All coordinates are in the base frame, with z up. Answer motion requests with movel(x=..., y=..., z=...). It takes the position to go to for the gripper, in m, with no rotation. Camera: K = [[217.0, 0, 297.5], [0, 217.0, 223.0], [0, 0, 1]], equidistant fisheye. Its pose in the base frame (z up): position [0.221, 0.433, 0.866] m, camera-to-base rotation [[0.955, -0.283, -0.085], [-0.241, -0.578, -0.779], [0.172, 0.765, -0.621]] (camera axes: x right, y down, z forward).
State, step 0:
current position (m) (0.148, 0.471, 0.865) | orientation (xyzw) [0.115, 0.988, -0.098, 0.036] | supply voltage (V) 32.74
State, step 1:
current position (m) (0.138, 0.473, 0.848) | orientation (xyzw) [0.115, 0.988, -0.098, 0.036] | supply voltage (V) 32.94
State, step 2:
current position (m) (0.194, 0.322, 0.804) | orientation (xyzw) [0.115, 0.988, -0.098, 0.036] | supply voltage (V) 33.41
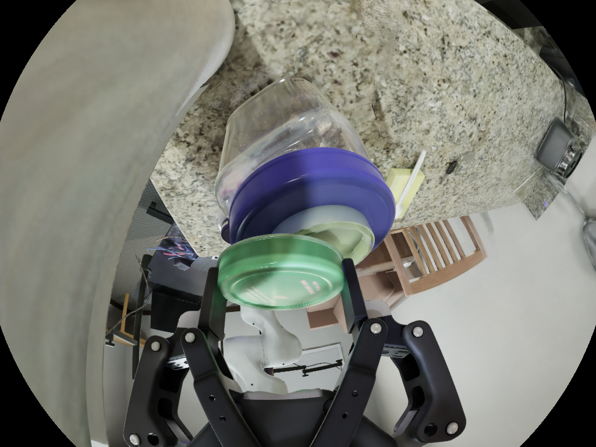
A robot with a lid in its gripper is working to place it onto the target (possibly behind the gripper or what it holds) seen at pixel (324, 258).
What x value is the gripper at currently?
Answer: 0.194
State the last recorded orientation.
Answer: [0.115, 0.988, -0.098, 0.036]
